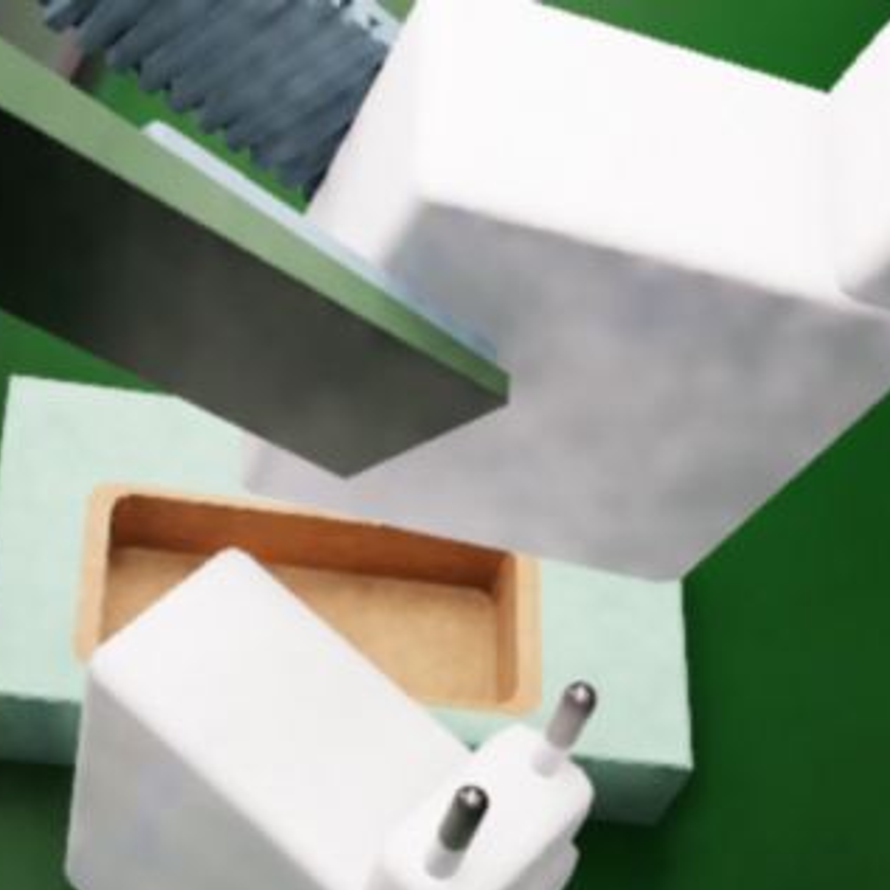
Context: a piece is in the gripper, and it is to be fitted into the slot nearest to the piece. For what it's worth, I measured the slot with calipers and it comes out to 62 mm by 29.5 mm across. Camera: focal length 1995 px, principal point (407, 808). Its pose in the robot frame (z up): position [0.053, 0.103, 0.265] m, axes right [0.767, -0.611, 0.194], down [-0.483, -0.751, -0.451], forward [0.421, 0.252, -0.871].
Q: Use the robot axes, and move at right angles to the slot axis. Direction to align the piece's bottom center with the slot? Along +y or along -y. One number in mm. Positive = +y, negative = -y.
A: 14.7
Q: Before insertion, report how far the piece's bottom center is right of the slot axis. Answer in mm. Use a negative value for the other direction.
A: 13.4
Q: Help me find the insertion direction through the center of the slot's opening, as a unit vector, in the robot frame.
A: [0.00, 0.00, -1.00]
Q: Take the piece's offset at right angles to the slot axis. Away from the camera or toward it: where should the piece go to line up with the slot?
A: Away from it
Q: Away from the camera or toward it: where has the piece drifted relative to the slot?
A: Toward it
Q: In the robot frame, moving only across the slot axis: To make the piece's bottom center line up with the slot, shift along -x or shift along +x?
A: -x
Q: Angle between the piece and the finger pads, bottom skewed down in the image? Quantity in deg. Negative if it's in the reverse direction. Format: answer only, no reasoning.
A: 0
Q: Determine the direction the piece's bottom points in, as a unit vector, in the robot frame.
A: [-0.06, 0.19, -0.98]
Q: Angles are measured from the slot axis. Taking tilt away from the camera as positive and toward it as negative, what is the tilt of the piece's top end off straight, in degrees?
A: -4°
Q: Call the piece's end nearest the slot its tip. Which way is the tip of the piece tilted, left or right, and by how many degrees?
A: Left, 11 degrees
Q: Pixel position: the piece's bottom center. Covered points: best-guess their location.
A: (463, 458)
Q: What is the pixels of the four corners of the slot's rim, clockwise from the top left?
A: (112, 491), (516, 541), (518, 706), (96, 659)
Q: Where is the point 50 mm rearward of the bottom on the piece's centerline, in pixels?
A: (644, 227)
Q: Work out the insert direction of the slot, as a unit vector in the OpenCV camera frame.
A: [-0.19, 0.45, 0.87]
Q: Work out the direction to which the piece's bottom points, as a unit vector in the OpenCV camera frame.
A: [-0.35, 0.32, 0.88]
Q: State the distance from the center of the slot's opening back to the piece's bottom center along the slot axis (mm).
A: 49.7 mm
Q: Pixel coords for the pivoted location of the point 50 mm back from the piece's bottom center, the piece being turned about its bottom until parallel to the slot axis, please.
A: (568, 167)
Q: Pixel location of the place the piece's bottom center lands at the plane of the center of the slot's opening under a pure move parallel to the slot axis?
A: (389, 662)
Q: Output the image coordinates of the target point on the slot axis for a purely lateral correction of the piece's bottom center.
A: (375, 385)
